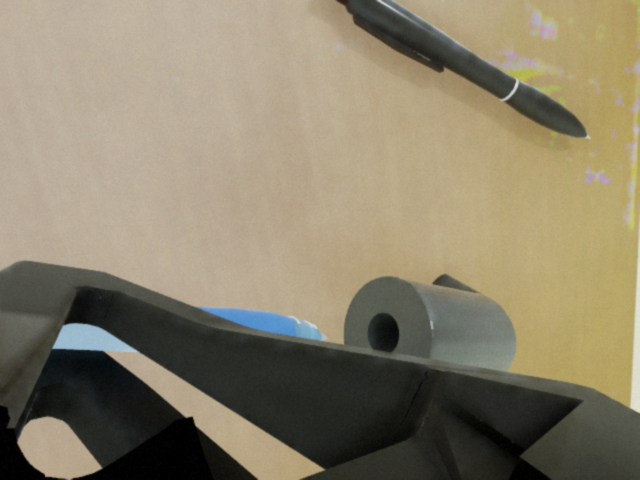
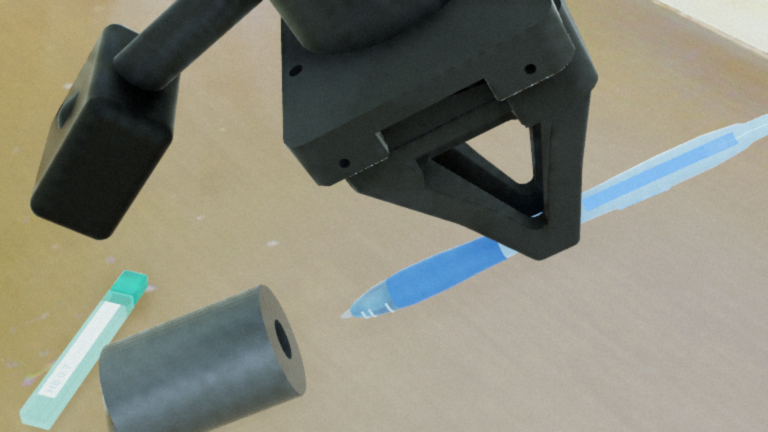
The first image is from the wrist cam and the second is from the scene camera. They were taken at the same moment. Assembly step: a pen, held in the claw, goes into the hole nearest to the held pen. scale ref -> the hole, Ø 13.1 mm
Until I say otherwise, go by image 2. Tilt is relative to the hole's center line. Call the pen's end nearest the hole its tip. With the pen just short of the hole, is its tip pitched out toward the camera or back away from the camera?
Back away from the camera
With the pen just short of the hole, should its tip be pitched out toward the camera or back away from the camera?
Out toward the camera
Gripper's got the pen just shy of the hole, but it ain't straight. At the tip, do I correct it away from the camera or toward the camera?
Toward
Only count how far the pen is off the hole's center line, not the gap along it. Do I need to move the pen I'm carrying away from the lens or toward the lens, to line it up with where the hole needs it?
I need to move it toward the lens.
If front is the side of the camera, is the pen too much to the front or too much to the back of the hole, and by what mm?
Too much to the back, 6.4 mm.
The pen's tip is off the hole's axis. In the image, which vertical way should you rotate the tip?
Up
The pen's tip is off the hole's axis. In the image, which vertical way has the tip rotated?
Down
